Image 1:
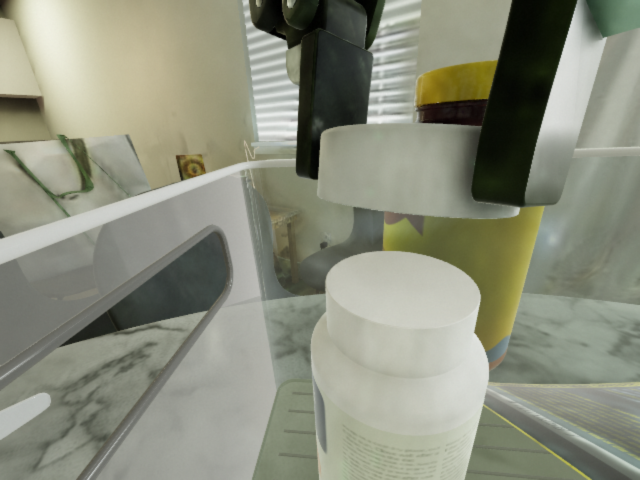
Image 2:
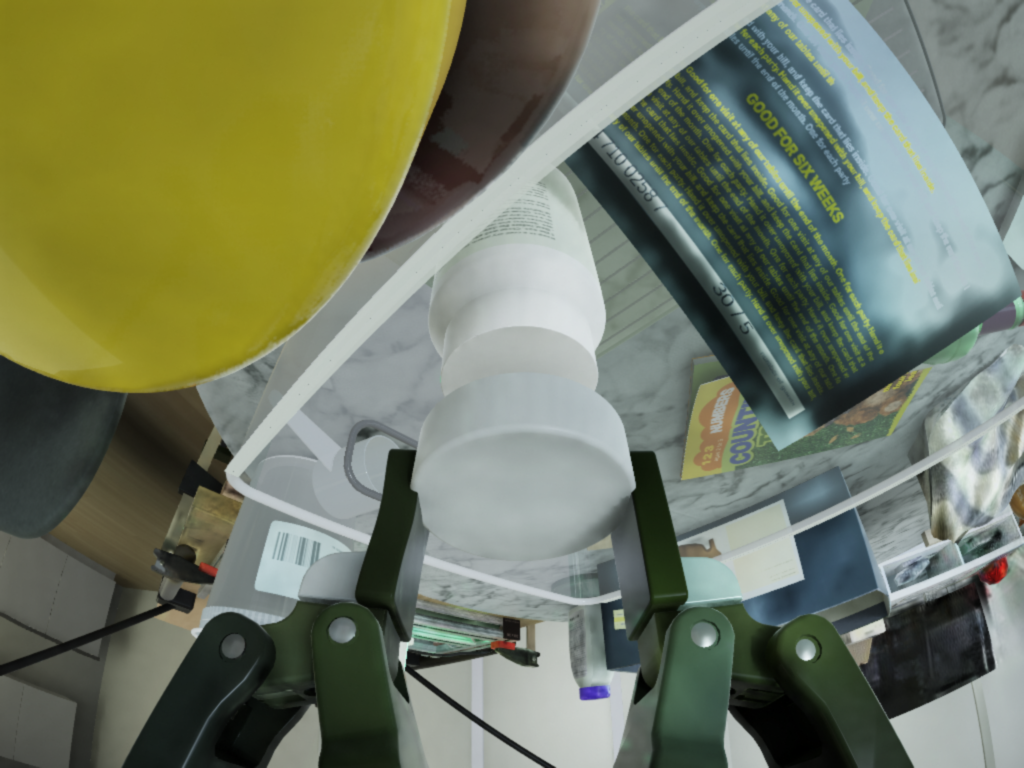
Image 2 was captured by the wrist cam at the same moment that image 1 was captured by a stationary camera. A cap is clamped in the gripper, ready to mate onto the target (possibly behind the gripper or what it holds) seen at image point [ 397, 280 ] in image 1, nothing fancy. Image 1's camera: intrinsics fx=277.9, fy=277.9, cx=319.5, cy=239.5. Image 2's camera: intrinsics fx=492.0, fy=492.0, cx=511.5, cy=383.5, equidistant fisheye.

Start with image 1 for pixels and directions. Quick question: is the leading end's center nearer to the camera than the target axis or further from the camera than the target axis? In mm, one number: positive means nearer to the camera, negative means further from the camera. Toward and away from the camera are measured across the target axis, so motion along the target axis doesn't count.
-1.8
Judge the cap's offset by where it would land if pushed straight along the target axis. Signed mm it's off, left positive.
-1.3 mm
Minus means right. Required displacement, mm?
1.3 mm
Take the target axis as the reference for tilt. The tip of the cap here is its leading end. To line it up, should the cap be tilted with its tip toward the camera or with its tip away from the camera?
Tilt it 8° with its tip away from the camera.
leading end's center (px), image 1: [408, 201]
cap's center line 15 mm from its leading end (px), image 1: [417, 140]
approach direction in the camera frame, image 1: [0.04, 0.93, 0.37]
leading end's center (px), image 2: [522, 452]
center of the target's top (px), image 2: [519, 384]
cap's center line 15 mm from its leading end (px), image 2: [523, 505]
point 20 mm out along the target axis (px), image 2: [521, 449]
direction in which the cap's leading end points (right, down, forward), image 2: [0.01, -0.64, 0.77]
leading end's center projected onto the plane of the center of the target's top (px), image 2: [519, 378]
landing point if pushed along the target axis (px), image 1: [402, 277]
